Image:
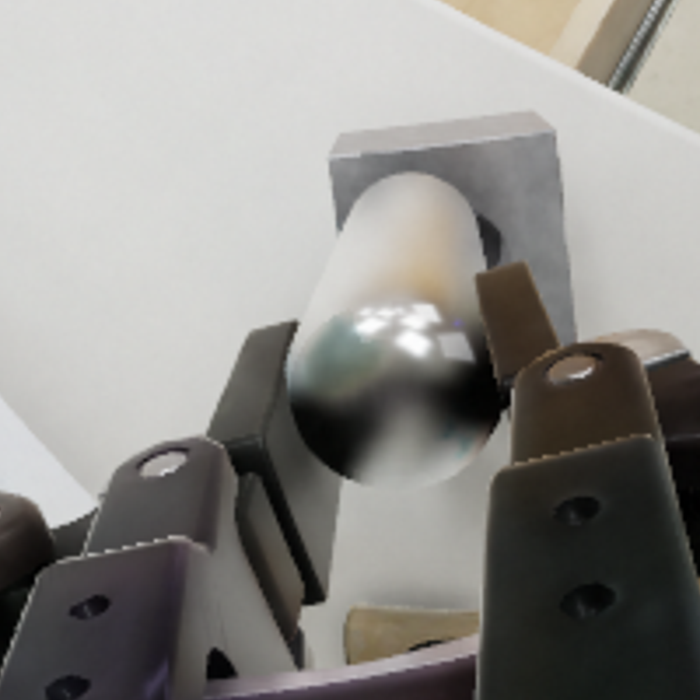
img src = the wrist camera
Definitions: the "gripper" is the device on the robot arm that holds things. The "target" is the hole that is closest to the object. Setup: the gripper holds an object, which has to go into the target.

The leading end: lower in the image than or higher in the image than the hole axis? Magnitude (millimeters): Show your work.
Leading end at [412, 236], hole at [443, 271]
Gap along the axis ≈ 5.7 mm
Pushed straight in, it lands at [412, 229]
Its miss has a component of 42.2 px toward the top of the picture
Scale that way ≈ 4.72 px/mm
Offset = 42.2 / 4.72 = 8.9 mm
Final answer: 8.9 mm higher
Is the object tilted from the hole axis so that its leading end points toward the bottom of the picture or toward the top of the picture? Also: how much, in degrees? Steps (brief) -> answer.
Leading end at [412, 236]
50 mm back along its center line: [404, 305]
If it were straight, that would be at [413, 312]
The difference has a component of 6.6 px toward the top of the picture
At about 6.3 px/mm, that's 6.6 / 6.3 = 1.0 mm
Its rear end leans asin(1.0 / 50) = 1° that way, so its leading end points toward the bottom of the picture
Final answer: 1° down
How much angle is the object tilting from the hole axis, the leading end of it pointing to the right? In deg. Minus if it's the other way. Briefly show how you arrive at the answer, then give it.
Leading end at [412, 236]
50 mm back along its center line: [404, 305]
If it were straight, that would be at [413, 312]
The difference has a component of 9.1 px to the left
At about 6.74 px/mm, that's 9.1 / 6.74 = 1.4 mm
Its rear end leans asin(1.4 / 50) = 2° that way, so its leading end points to the right
Final answer: 2
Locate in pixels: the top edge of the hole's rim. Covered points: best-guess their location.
[443, 204]
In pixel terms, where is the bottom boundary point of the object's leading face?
[412, 298]
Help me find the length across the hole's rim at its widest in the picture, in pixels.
139
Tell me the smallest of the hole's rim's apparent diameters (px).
131
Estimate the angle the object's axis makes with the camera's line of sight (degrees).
12
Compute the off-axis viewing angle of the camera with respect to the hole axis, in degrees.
15
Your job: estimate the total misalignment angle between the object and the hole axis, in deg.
2
